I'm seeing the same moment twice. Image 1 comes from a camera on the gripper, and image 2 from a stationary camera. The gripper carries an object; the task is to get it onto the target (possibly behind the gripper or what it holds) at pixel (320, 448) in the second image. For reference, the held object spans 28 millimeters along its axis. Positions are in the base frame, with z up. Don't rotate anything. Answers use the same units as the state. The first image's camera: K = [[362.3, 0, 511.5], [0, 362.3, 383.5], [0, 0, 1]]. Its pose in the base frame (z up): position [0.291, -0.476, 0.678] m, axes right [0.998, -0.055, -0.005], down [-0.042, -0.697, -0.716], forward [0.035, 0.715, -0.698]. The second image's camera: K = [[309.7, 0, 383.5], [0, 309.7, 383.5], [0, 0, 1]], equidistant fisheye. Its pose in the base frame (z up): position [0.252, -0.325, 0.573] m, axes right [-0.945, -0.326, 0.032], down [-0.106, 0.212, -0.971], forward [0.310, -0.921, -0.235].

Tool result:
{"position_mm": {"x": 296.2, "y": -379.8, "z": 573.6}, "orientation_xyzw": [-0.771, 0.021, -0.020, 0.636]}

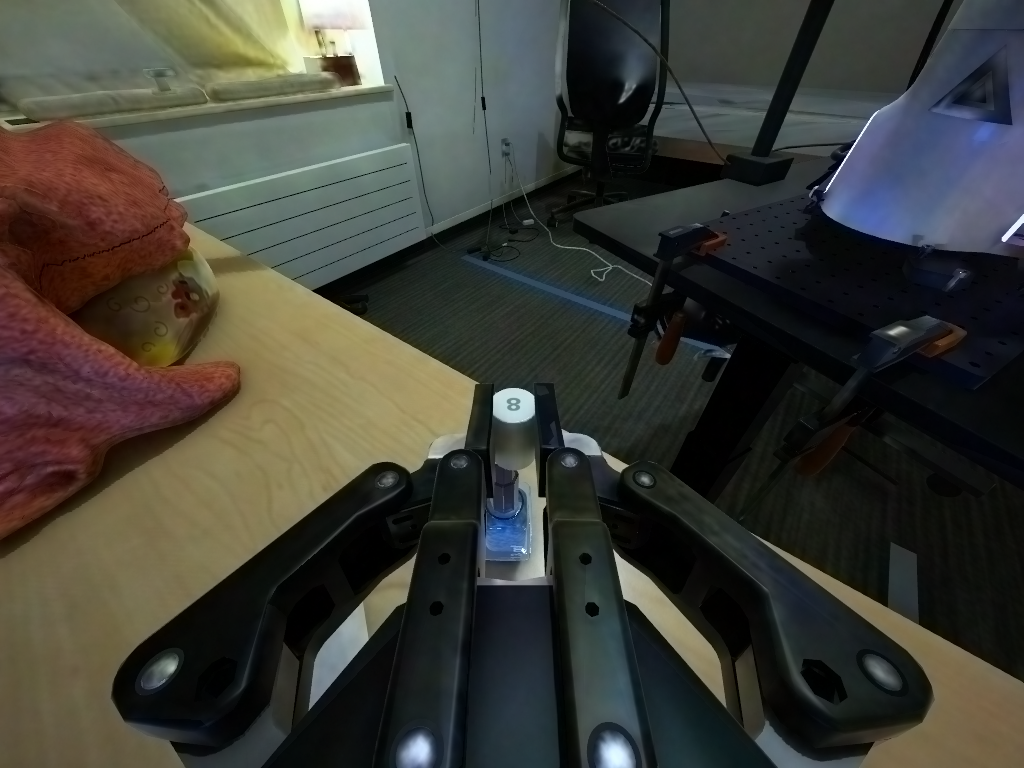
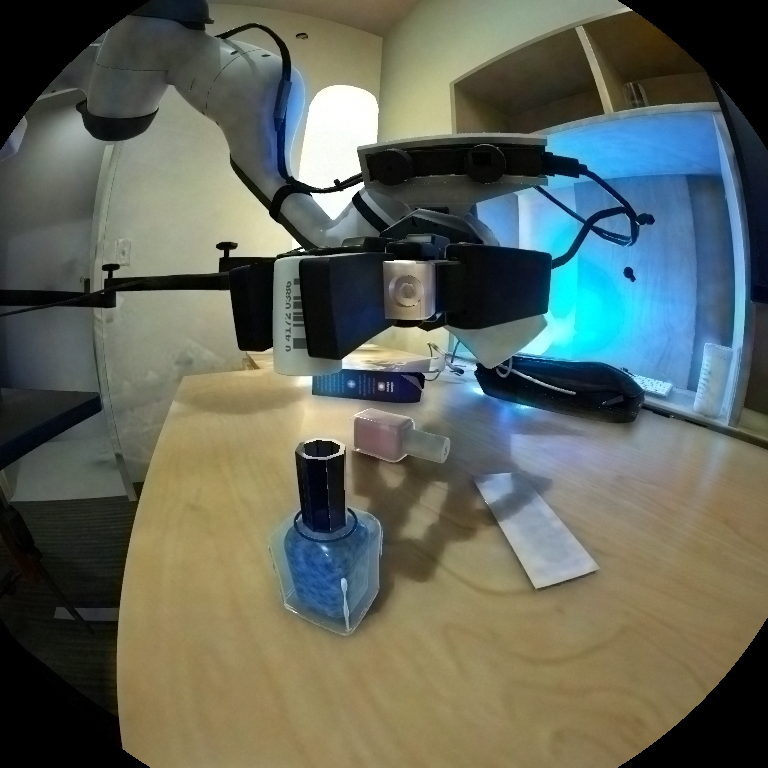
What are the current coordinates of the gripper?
{"x": 296.2, "y": -379.8, "z": 573.6}
